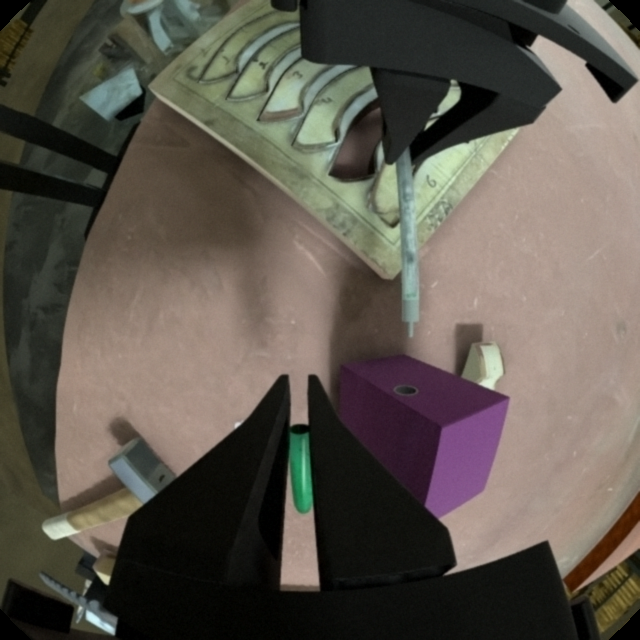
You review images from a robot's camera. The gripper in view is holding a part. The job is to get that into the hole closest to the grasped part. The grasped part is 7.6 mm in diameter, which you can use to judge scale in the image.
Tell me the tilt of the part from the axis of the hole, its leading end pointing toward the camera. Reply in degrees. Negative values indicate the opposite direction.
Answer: +6
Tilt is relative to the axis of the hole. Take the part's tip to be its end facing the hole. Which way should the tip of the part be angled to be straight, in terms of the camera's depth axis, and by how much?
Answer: Away from the camera, 6°
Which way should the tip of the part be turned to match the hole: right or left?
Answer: Left
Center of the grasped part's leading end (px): (410, 337)
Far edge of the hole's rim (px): (406, 386)
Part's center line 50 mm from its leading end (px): (408, 225)
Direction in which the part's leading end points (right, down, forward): [0.01, 1.00, 0.07]
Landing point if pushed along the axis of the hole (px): (406, 390)
